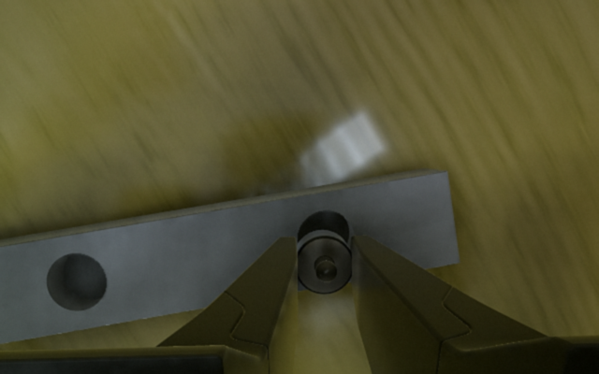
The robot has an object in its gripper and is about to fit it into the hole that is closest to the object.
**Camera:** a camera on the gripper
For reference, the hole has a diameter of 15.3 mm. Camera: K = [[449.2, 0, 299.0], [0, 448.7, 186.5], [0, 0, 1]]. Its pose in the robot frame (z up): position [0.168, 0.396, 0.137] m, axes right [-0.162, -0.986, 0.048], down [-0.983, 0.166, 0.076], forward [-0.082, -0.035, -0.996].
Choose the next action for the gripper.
Move the object 1.4 mm right and 4.1 mm up in the image. Then push it straight in.

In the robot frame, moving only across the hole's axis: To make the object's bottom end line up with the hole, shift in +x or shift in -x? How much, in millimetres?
+x, 3.9 mm

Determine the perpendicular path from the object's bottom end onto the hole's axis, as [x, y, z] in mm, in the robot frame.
[3.9, -2.0, 0.0]
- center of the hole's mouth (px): [326, 239]
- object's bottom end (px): [321, 256]
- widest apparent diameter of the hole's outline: 58 px
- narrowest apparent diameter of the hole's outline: 56 px
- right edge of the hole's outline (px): [354, 239]
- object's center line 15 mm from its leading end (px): [326, 273]
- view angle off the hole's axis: 13 degrees
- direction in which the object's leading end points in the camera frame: [-0.03, -0.09, 1.00]
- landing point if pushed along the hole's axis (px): [320, 254]
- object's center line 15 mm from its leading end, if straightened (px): [328, 272]
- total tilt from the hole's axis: 2 degrees
